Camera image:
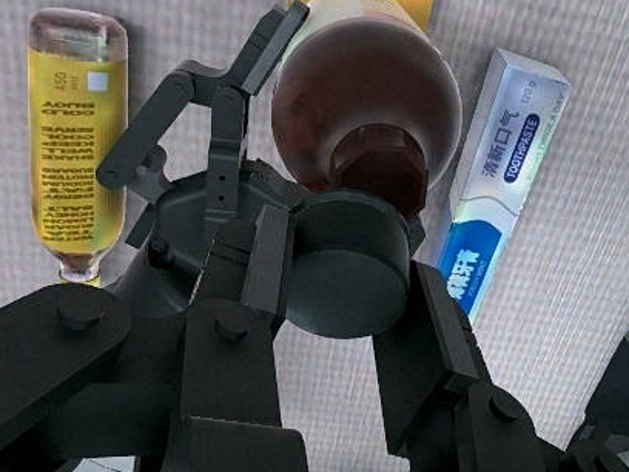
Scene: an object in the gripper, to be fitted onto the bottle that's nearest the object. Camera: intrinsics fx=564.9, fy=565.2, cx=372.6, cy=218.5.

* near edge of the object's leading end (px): (335, 189)
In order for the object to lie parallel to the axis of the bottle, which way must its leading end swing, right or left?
left
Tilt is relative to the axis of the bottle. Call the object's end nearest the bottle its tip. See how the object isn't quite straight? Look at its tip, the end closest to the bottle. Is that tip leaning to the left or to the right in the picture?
Right
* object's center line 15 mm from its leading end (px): (340, 289)
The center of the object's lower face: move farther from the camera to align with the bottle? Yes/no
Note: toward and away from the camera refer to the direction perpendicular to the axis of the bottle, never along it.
no
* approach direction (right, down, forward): [-0.08, -0.47, 0.88]
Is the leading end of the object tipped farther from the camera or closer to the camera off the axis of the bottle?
closer
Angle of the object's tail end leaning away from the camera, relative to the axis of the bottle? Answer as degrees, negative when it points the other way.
12
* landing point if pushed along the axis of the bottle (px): (344, 219)
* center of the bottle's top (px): (381, 188)
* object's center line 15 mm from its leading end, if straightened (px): (348, 276)
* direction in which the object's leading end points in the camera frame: [0.04, -0.65, 0.75]
